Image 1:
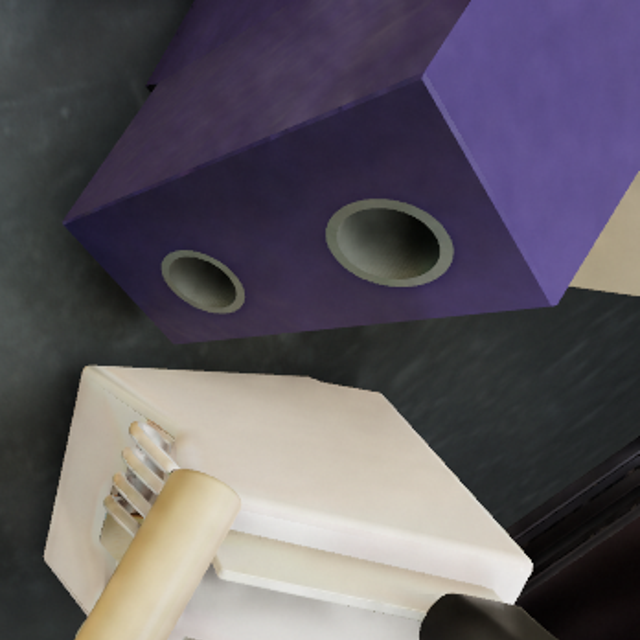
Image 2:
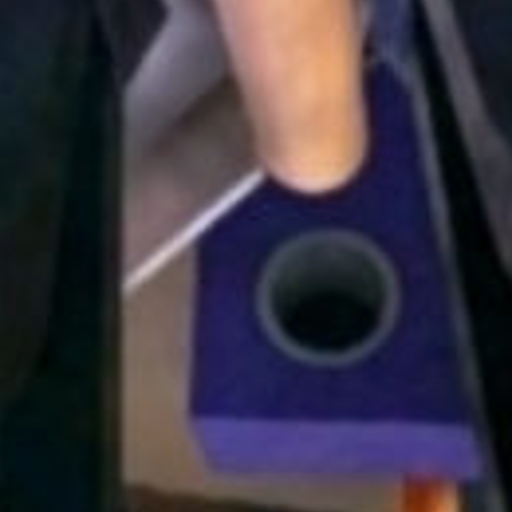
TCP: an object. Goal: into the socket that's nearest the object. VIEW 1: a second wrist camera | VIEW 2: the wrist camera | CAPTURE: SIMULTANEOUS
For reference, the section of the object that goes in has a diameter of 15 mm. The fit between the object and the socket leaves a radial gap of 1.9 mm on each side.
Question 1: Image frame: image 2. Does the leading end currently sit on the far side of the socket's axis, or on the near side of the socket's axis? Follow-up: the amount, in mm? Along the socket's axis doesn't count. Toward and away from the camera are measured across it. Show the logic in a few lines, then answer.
Image 2: leading end at [314, 142], socket at [328, 296]
Image 1: leading end at [208, 485], socket at [386, 245]
Let g be the gap along the axis, d the offset away from image 2's camera, and s the offset to the right in image 2
s ≈ -0.5 mm
In image 2 it looks 21.0 mm out along the axis: 0.25 g + 0.97 d = 21.0
In image 1 it looks 48.5 mm out along the axis: 0.79 g + 0.49 d - 0.36 s = 48.5
Solving: g = 56.8 mm, d = 7.0 mm
Answer: far side, 7.0 mm
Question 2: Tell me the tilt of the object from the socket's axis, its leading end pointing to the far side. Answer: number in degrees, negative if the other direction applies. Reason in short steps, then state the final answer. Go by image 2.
If it were straight, the object would be seen about 19° from end-on
It's seen about 17° from end-on
Its rear end leans 19 - 17 = 2° to the near side, so its leading end points to the far side
Answer: 2
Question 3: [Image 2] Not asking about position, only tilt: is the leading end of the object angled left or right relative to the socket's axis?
right
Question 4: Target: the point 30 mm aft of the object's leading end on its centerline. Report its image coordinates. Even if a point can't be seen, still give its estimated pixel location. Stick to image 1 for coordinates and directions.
[133, 618]
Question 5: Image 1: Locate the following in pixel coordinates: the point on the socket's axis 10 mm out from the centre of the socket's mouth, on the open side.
[359, 286]
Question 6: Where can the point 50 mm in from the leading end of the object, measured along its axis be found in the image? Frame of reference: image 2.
[282, 13]
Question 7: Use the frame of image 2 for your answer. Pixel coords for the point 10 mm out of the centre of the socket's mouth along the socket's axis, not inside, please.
[327, 280]
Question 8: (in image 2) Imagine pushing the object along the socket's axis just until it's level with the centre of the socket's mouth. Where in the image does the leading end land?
[322, 255]
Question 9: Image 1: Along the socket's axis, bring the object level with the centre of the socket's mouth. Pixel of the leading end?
[356, 256]
